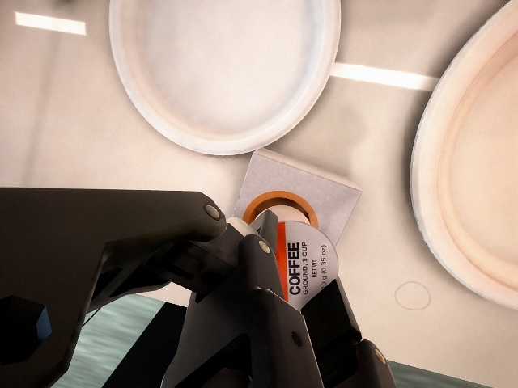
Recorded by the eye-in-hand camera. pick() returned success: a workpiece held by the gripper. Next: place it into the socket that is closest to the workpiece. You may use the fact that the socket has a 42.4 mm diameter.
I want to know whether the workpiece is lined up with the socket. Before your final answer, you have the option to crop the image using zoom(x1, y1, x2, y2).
zoom(210, 150, 360, 300)
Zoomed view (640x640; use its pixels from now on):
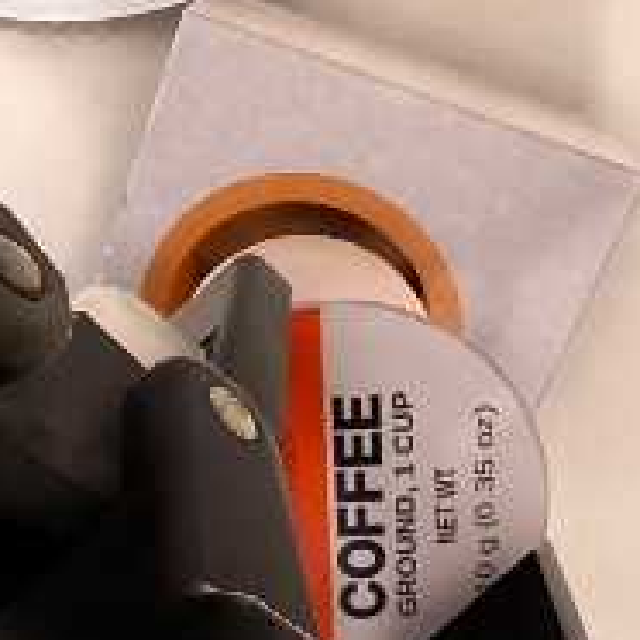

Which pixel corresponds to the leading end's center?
(302, 359)

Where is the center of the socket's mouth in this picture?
(296, 330)

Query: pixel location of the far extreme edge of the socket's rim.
(276, 448)

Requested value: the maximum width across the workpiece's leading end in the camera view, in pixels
258 px

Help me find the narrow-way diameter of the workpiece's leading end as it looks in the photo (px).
245 px

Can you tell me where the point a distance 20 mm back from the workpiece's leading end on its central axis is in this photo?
(313, 413)

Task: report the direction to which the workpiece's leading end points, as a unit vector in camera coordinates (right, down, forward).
[0.02, -0.19, 0.98]

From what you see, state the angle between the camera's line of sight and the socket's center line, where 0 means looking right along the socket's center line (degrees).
24°

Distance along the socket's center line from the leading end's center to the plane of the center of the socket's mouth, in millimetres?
10.9 mm

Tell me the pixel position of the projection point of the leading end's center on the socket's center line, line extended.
(291, 359)

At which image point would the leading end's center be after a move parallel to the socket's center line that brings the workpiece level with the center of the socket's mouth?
(307, 329)

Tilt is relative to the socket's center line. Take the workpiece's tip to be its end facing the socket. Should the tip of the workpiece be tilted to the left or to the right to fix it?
The tip should be tilted to the right.

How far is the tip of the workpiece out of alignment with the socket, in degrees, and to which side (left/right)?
7 degrees, left

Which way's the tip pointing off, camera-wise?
Away from the camera.

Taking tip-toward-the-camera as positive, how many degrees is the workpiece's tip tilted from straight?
-6 degrees

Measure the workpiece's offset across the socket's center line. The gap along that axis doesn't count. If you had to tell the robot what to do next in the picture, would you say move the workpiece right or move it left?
I'd say move it left.
